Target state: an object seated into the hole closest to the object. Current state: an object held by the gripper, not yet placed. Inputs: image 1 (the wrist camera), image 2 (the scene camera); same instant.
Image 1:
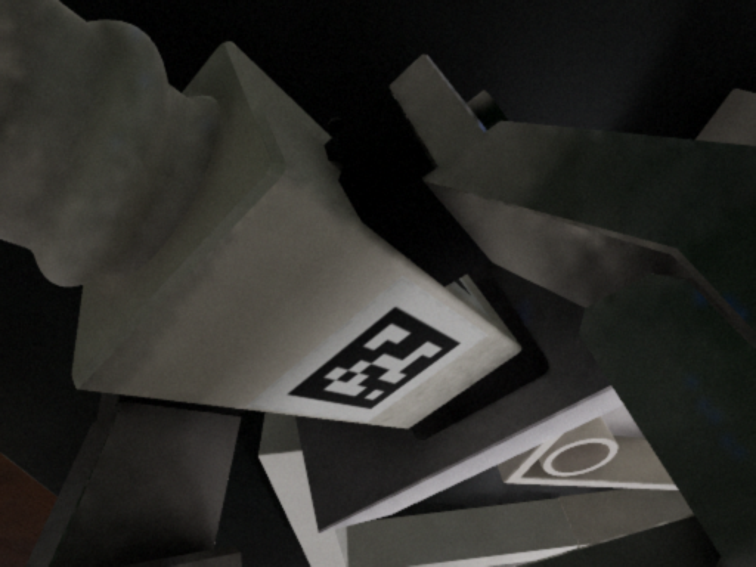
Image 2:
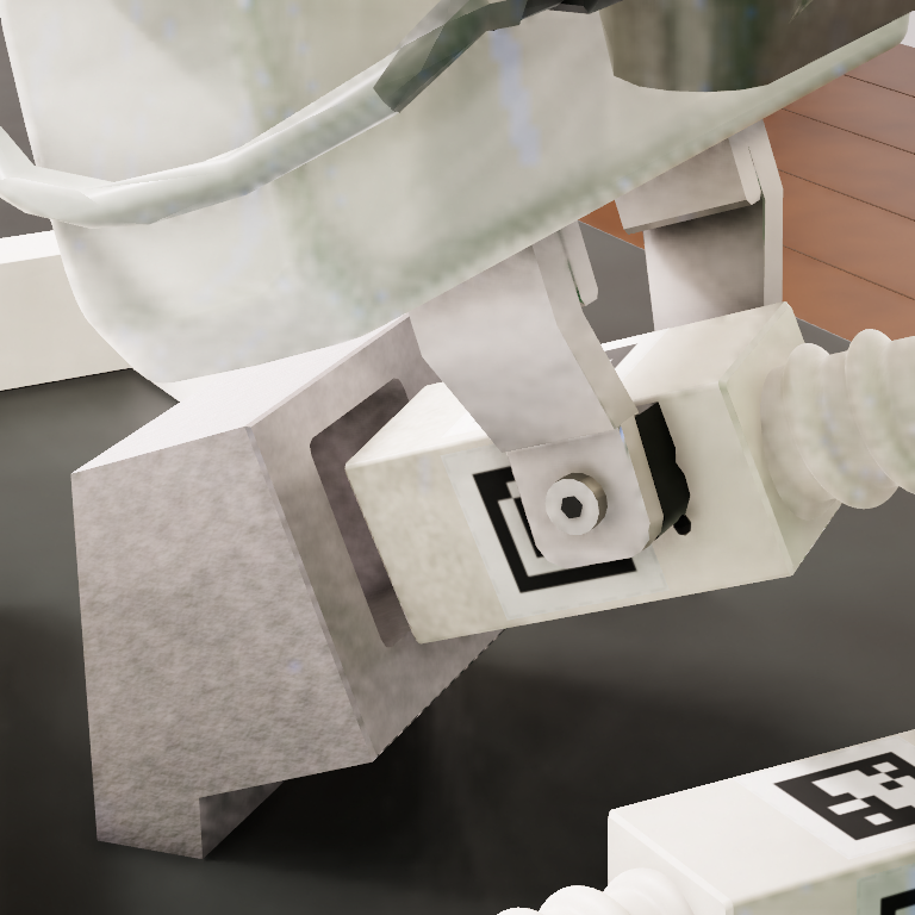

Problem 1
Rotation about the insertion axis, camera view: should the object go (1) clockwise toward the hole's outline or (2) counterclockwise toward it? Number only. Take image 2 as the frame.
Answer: 1
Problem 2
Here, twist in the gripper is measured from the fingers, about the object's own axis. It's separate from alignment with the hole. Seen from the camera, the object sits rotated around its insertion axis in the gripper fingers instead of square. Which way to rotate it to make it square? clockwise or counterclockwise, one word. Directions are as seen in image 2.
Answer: clockwise
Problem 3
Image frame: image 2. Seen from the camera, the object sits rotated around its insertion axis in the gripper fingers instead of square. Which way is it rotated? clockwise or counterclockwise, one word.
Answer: counterclockwise
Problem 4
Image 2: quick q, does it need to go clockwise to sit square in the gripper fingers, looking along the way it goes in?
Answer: yes
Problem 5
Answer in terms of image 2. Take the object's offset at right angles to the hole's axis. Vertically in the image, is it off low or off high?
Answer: Low
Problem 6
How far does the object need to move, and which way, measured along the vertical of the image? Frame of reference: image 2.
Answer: 1.5 mm toward the top
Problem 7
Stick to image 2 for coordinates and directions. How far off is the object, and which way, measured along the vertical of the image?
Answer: 1.5 mm toward the bottom
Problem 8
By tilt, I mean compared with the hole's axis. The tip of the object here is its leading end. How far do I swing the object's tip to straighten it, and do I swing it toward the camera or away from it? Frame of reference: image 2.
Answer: 3°, toward the camera
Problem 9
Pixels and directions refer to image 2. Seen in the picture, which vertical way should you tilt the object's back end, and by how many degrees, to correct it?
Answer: Up, 2°
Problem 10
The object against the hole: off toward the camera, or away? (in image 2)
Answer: away
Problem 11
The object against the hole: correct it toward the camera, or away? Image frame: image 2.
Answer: toward the camera
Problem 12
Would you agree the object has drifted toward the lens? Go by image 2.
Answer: No
